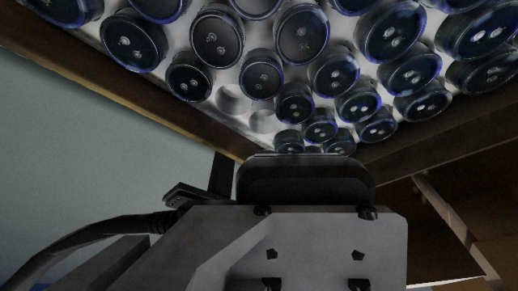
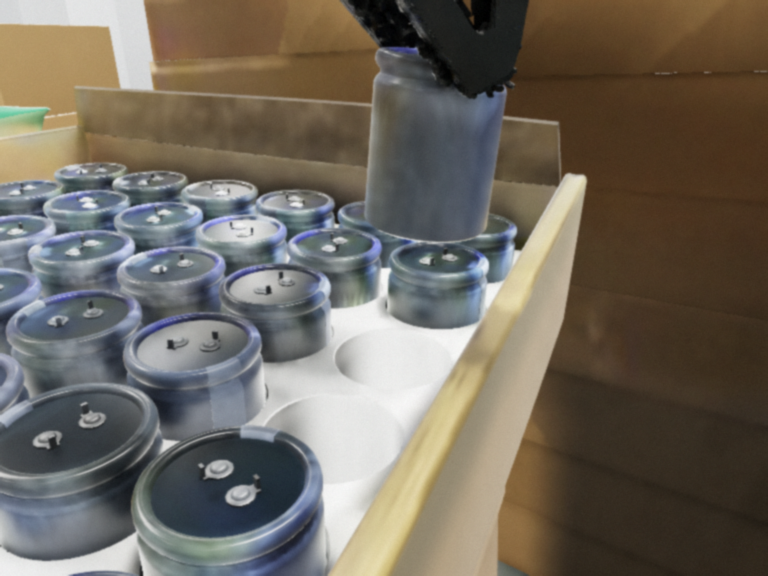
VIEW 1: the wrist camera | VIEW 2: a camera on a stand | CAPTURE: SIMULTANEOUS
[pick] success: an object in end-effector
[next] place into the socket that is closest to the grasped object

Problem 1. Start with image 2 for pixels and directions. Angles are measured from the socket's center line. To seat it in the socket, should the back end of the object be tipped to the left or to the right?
left

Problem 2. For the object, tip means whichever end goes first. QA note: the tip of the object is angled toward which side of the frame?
Left

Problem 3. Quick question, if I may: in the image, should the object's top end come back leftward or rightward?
It should come back 4° leftward.

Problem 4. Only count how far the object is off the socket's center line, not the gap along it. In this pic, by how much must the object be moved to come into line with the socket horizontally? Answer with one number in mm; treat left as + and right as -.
+8.8 mm

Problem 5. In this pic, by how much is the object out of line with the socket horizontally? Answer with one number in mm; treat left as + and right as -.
-8.8 mm

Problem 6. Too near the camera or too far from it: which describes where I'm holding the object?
Too far from it.

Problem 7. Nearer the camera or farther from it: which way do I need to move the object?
Nearer the camera.
